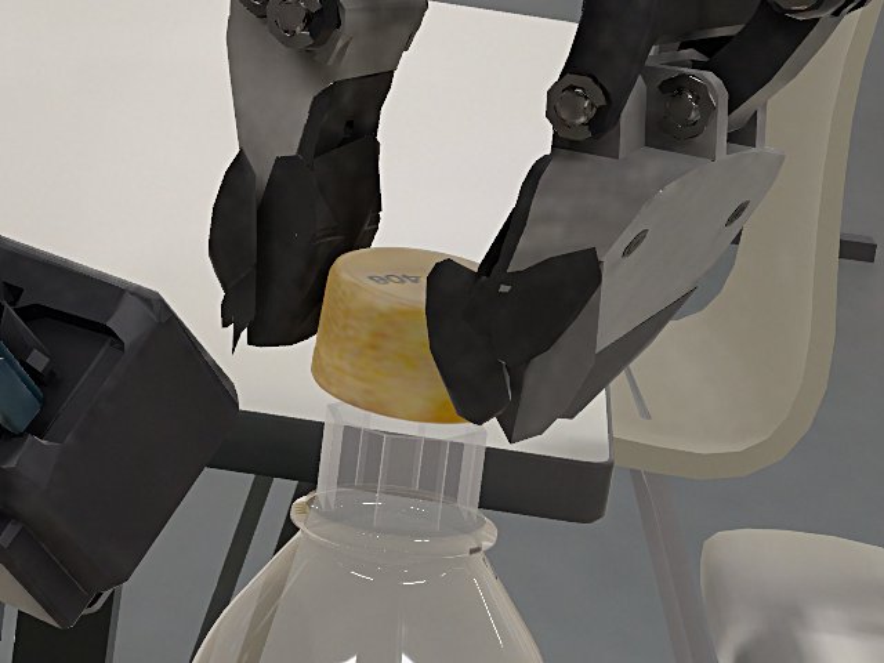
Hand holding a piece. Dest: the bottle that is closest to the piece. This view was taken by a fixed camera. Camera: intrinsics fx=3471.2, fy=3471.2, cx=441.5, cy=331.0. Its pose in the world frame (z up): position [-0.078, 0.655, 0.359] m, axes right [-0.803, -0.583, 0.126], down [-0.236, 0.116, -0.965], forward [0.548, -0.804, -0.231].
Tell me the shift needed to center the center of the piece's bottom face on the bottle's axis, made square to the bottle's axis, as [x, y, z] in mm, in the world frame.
[-3.0, 4.1, 0.0]
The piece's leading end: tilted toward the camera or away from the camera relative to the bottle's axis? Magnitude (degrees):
Away, 5 degrees
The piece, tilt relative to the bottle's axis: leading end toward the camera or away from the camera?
Away
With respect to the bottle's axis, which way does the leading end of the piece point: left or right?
Left
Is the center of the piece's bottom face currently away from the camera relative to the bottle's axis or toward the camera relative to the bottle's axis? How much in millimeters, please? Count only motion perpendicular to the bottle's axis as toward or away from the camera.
Away, 5.1 mm
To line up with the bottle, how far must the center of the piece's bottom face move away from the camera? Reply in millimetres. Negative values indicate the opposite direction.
-5.1
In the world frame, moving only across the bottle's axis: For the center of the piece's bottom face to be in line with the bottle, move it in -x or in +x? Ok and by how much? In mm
-x, 3.0 mm
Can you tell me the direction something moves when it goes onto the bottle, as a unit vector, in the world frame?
[0.00, 0.00, -1.00]
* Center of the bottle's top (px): [406, 417]
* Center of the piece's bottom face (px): [409, 387]
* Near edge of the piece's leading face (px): [404, 421]
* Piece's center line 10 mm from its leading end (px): [420, 323]
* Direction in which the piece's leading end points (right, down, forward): [-0.17, 0.93, 0.32]
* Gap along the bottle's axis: 3.2 mm
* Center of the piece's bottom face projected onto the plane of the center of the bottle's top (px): [406, 408]
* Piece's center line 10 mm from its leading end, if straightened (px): [417, 321]
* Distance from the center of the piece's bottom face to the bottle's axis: 5.1 mm
